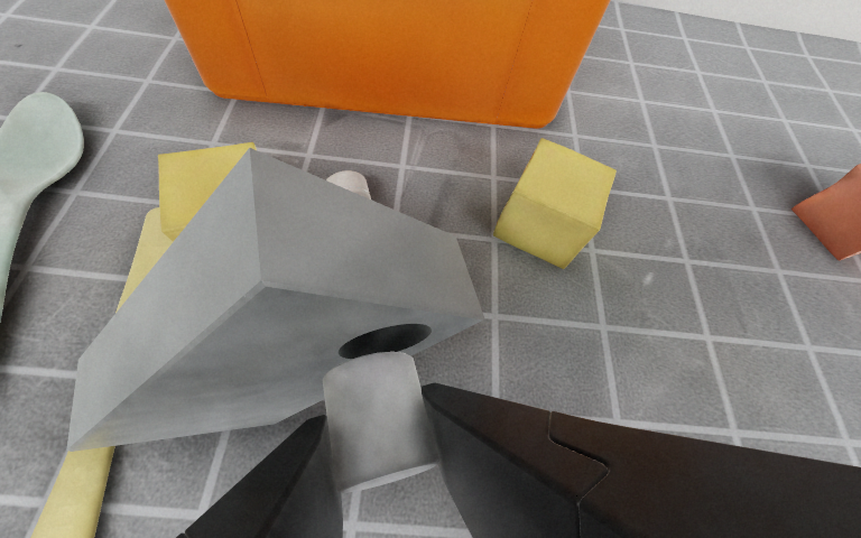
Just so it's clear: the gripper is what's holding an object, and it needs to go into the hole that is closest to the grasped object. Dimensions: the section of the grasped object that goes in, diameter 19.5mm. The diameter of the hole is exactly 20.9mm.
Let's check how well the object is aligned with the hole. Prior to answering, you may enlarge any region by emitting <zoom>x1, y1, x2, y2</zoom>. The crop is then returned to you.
<zoom>220, 288, 470, 538</zoom>
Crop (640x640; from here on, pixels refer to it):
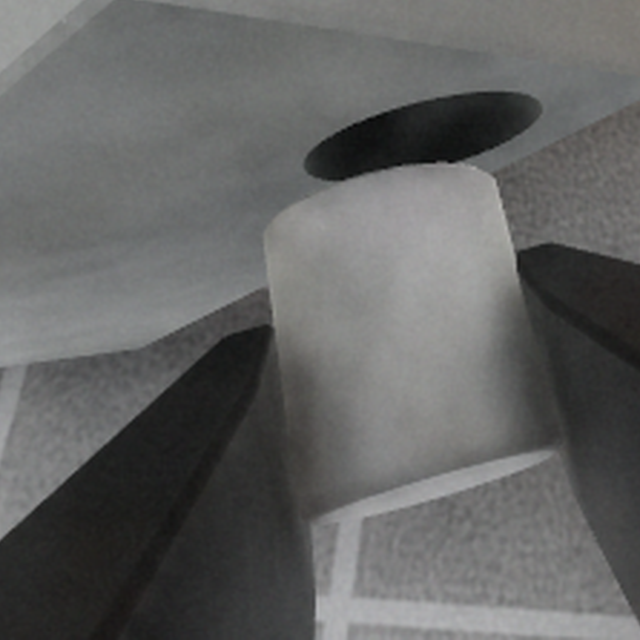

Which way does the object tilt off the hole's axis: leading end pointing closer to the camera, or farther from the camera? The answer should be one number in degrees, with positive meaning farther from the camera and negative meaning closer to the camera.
6

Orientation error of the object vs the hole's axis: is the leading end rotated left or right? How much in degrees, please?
1° right
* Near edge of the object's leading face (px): [370, 170]
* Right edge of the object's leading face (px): [496, 183]
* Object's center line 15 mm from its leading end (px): [416, 400]
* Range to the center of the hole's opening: 8.7 cm
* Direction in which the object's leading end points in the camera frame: [-0.26, -0.82, 0.51]
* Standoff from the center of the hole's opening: 5.1 mm
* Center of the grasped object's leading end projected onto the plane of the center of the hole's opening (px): [370, 152]
